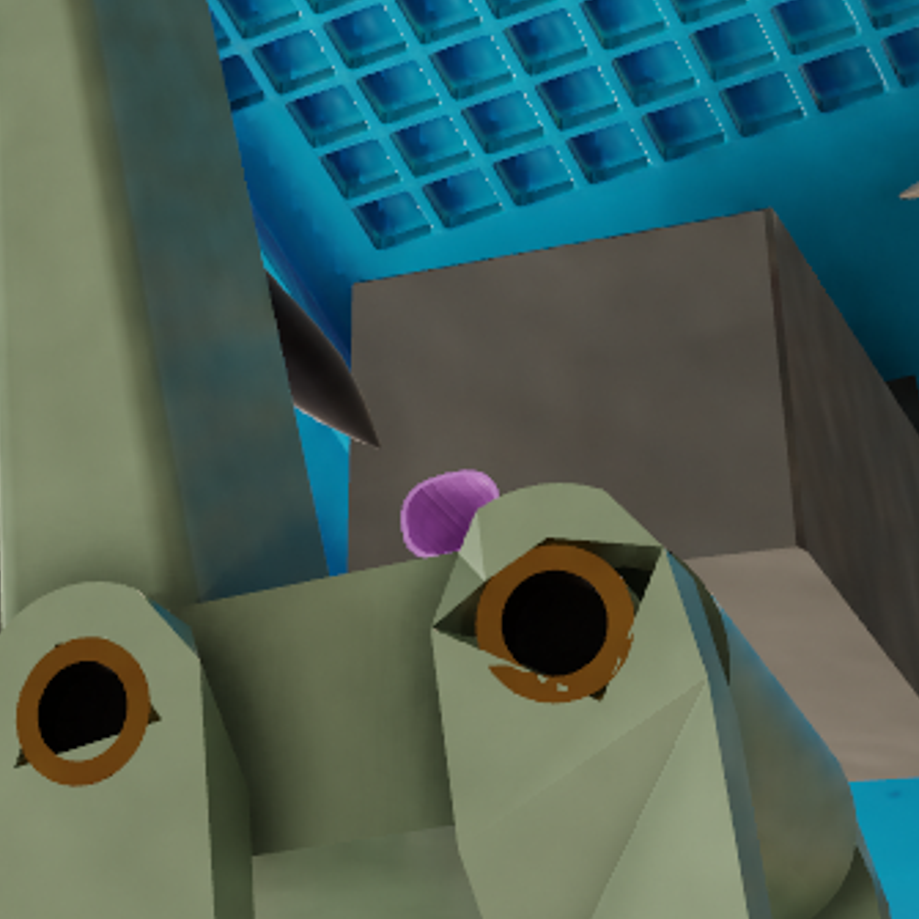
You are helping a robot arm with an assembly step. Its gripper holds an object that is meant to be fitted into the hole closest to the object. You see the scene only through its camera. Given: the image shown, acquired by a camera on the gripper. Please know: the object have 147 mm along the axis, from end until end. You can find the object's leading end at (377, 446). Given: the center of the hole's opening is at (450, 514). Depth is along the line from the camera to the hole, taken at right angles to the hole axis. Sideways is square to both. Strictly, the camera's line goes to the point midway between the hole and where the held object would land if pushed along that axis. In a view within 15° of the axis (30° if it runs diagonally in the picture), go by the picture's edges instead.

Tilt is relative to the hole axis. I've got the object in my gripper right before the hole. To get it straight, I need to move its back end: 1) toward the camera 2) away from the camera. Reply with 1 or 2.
2

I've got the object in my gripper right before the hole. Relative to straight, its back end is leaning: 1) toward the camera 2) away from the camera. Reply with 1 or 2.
1

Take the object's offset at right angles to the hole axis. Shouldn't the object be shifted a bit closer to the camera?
No

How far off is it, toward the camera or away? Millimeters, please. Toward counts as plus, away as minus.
+2.8 mm

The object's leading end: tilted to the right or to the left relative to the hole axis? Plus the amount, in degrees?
0 degrees

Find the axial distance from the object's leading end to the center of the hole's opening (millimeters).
19.4 mm

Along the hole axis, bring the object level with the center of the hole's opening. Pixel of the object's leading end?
(466, 536)

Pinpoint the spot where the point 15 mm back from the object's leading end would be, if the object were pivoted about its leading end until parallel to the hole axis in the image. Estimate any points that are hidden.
(302, 368)
